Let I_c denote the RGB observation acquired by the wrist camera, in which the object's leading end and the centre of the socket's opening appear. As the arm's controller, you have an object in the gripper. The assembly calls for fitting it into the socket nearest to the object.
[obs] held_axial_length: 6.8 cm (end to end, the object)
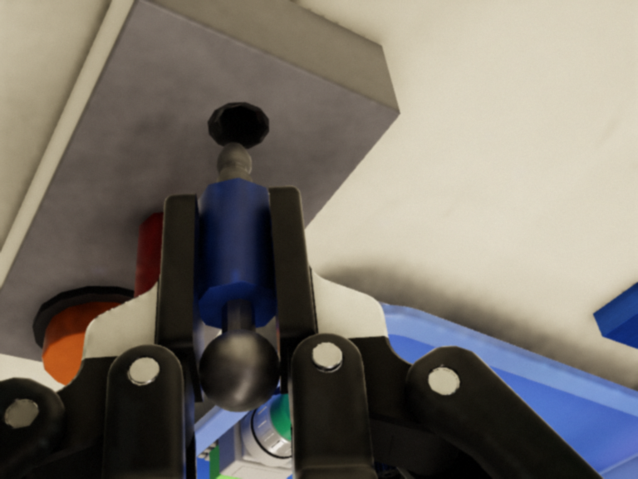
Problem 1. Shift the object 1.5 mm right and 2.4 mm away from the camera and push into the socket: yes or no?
Yes. It's already straight, so go ahead.
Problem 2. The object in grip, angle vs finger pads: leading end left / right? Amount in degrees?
0 deg
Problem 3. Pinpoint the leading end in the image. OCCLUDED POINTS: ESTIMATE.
(233, 149)
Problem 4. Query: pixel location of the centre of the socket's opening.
(238, 126)
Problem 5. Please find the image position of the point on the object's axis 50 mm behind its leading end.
(238, 325)
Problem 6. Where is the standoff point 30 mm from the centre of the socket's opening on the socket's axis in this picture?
(243, 214)
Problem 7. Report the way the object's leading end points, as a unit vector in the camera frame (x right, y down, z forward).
[-0.09, -0.75, 0.65]
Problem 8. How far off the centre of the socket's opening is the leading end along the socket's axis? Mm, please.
11.2 mm
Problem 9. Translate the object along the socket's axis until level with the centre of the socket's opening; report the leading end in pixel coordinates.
(232, 119)
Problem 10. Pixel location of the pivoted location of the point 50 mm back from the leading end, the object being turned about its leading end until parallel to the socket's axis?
(241, 324)
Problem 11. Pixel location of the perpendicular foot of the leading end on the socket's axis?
(240, 157)
